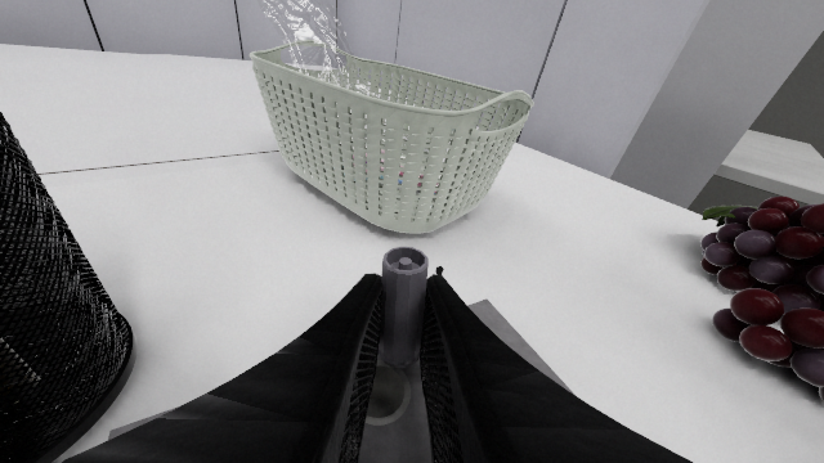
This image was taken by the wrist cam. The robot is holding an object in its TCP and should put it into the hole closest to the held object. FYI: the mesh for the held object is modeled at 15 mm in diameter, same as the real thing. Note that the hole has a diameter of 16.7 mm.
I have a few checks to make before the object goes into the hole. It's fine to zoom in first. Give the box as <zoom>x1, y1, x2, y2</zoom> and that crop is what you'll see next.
<zoom>230, 213, 480, 463</zoom>
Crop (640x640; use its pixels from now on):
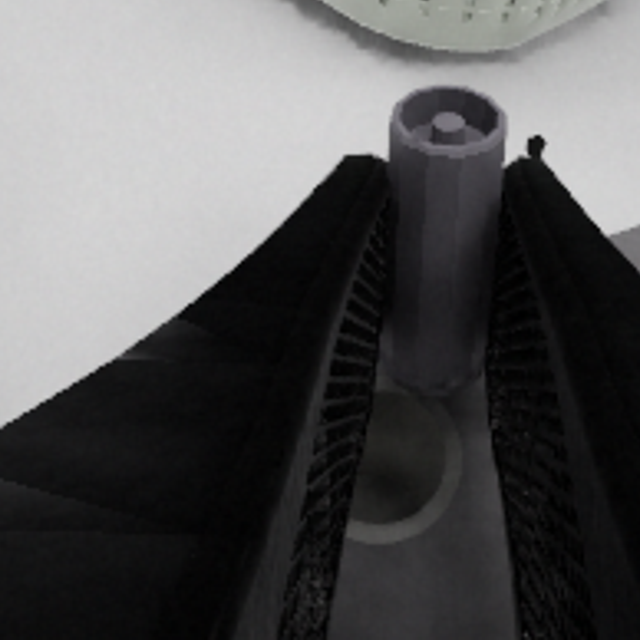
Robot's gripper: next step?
Tilt the object's top 5.3 deg right and 3.0 deg to the near side, pivoting on its lower end. Shift the object 4.1 mm left and 9.9 mm to the near side. Then push it straight in.
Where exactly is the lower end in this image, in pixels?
(434, 345)
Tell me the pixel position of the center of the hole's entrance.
(380, 452)
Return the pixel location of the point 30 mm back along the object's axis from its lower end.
(446, 163)
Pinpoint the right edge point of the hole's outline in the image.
(445, 465)
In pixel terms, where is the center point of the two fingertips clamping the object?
(440, 220)
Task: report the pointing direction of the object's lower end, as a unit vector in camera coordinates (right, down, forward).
[-0.06, 0.86, 0.50]
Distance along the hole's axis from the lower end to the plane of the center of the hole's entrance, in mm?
9.5 mm
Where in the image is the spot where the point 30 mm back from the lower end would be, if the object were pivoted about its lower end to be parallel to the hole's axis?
(469, 176)
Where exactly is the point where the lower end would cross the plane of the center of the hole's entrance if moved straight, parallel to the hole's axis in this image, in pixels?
(425, 387)
